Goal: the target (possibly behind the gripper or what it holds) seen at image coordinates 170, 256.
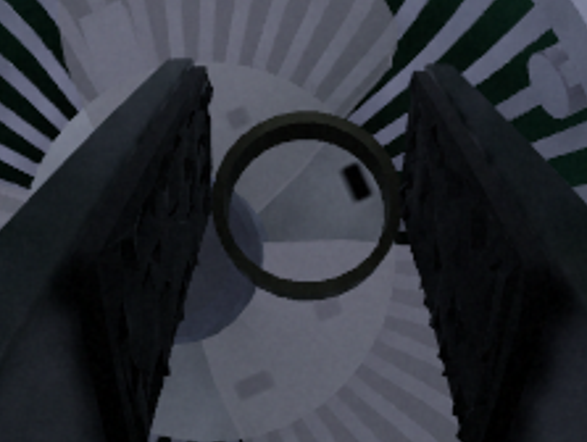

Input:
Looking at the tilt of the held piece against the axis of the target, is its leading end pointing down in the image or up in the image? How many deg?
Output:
Down, 13°
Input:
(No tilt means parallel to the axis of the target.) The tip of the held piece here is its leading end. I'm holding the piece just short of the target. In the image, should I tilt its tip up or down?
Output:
Up
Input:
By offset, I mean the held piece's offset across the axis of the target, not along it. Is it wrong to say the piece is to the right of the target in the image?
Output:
No
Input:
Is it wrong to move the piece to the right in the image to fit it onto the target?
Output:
Yes
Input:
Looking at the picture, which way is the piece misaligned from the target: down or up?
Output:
Up
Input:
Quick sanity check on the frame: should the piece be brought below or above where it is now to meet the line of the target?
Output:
Below
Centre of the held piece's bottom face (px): (306, 212)
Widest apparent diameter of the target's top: 173 px
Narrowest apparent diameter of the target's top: 165 px
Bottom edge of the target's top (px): (171, 342)
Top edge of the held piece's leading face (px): (306, 129)
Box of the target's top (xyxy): [90, 169, 255, 342]
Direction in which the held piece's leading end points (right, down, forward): [-0.02, 0.31, 0.95]
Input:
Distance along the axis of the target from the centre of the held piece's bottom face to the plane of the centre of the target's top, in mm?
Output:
Can't tell exactly from nearly end-on: probably 0 to 11 mm. A side view would help.
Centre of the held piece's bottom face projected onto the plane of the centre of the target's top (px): (306, 212)
